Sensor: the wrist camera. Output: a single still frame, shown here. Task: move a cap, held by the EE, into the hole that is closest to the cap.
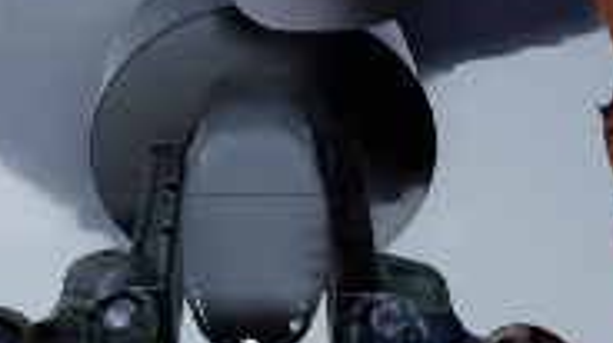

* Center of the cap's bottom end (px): (252, 203)
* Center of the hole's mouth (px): (261, 162)
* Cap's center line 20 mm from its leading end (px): (253, 240)
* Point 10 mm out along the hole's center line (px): (262, 189)
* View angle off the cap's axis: 20.7°
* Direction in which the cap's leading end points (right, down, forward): [0.07, -0.21, 0.98]
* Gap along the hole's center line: 9.7 mm
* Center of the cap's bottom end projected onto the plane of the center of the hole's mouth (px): (251, 176)

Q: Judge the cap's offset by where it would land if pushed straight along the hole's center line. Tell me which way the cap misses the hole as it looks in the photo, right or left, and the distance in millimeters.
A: Left, 2.3 millimeters

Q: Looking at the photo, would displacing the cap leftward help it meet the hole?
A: No

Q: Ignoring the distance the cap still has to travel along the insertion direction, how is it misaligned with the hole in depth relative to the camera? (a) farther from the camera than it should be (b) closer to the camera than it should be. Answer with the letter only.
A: a

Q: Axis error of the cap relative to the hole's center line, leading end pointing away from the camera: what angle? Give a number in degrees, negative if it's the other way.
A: 16.6
